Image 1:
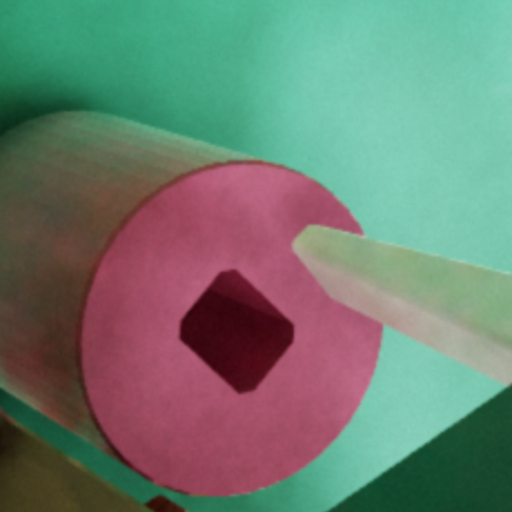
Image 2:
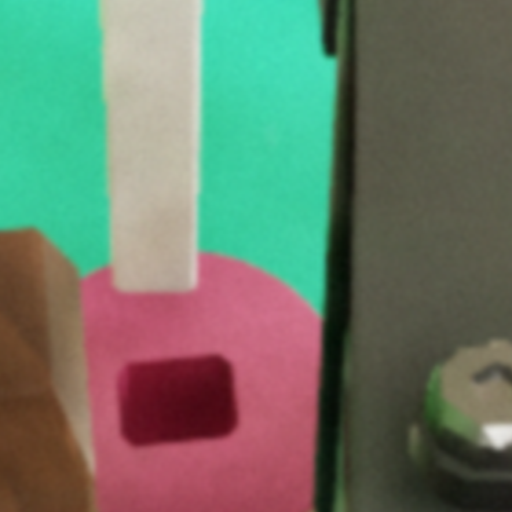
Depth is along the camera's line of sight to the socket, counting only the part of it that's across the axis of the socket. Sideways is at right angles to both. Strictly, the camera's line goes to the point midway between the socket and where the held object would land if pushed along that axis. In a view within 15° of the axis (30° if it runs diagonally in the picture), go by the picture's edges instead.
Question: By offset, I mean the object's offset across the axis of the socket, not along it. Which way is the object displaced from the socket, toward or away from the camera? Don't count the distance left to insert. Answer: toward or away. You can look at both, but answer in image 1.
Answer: away
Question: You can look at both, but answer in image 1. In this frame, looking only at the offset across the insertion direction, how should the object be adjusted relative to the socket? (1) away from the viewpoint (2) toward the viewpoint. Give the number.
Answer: 2
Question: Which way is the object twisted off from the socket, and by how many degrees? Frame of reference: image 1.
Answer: Clockwise, 6°
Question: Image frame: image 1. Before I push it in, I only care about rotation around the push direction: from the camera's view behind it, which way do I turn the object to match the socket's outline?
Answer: Counterclockwise
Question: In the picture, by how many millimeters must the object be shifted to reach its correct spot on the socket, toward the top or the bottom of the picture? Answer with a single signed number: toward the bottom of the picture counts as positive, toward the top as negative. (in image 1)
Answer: +8.3 mm
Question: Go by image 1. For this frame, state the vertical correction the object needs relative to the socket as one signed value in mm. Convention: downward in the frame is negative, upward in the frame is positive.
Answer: -8.3 mm
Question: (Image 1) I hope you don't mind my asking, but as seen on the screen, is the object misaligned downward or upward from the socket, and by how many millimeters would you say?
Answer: Upward, 8.3 mm
